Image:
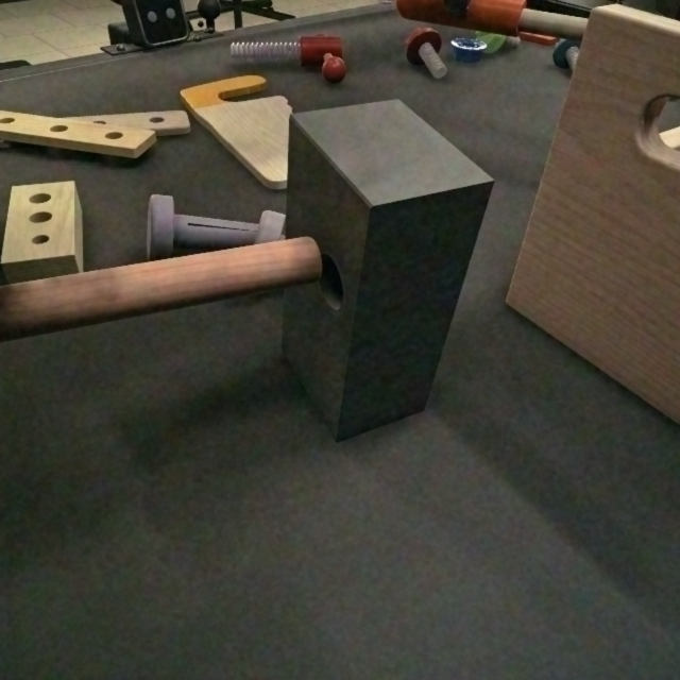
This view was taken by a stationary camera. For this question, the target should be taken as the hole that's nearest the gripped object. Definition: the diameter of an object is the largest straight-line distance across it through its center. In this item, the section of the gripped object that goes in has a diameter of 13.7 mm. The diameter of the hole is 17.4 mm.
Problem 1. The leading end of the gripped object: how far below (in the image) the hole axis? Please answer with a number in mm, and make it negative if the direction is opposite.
-8
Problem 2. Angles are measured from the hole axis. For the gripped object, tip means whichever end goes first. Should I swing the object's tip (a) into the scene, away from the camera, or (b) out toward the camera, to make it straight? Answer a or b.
a
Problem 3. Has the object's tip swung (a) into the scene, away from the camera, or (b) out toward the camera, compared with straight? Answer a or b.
b
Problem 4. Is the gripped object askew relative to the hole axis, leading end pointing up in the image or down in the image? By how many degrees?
down, 3°
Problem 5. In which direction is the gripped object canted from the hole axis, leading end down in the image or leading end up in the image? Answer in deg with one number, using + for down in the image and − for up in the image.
3
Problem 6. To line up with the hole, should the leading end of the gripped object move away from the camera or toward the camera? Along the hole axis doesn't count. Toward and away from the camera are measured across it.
away
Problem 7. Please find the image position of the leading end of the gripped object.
[315, 259]
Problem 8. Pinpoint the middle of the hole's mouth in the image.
[329, 281]
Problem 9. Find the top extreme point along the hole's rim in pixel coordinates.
[322, 253]
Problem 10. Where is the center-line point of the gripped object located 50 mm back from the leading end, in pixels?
[139, 290]
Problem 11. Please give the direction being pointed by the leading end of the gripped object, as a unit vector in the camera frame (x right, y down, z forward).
[0.92, -0.21, 0.33]
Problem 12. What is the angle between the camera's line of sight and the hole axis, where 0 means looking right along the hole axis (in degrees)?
67°
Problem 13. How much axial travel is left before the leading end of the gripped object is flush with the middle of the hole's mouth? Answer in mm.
5 mm
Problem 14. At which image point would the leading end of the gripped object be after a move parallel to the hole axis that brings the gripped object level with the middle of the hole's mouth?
[330, 255]
